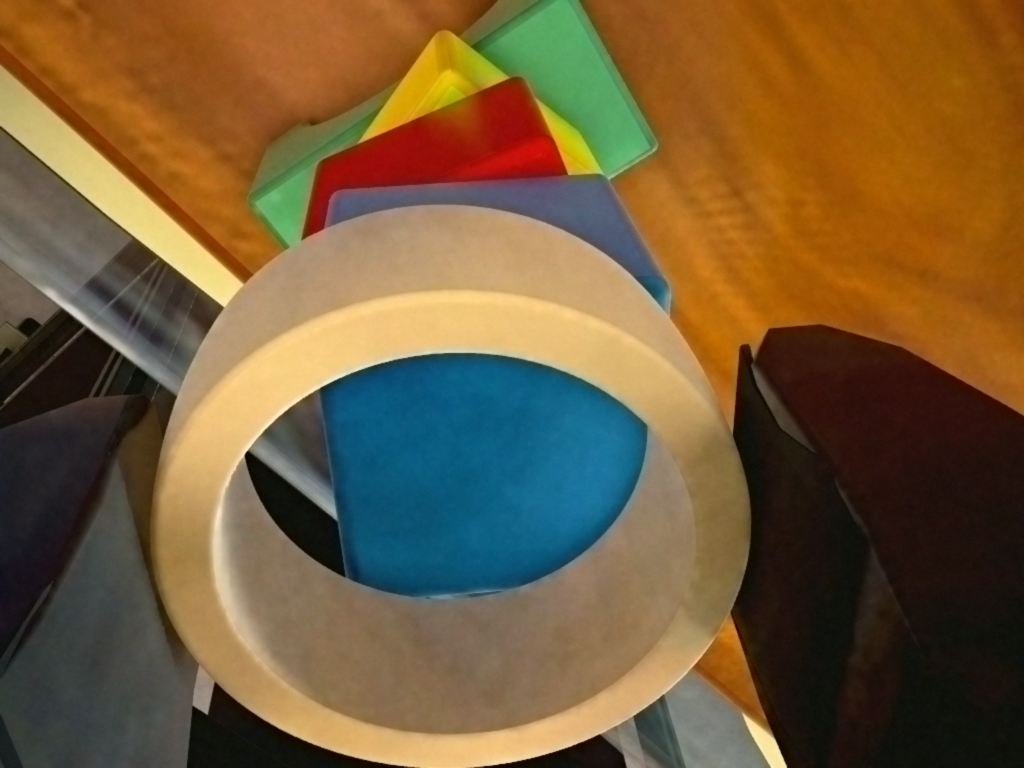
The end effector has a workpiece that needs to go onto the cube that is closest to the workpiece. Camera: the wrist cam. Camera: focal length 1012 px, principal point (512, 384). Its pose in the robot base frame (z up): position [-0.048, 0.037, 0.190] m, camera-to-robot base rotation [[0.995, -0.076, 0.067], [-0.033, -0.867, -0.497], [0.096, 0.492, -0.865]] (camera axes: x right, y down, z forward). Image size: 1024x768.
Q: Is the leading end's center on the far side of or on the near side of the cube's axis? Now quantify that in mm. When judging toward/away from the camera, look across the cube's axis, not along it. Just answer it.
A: 3.9 mm to the near side
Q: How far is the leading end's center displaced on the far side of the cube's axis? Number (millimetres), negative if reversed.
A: -3.9
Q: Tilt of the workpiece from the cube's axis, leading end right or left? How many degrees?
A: 0°
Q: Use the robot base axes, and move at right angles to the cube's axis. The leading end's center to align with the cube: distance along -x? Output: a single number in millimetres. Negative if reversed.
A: -4.1
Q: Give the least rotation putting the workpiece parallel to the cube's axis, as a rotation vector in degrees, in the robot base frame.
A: [-1, -1, 0]
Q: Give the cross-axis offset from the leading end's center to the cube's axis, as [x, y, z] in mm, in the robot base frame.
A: [4.1, -3.7, 0.0]
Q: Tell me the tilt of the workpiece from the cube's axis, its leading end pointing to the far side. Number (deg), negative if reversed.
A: -1
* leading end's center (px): (449, 444)
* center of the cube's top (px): (499, 459)
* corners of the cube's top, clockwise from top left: (302, 308), (676, 281), (660, 583), (348, 612)
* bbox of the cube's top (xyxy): [302, 281, 676, 612]
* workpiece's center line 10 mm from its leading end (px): (457, 521)
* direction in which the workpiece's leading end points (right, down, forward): [-0.11, -0.50, 0.86]
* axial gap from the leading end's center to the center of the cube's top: 2.7 mm
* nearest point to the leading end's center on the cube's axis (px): (502, 478)
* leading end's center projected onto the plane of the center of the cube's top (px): (448, 426)
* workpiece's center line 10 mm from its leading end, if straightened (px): (455, 520)
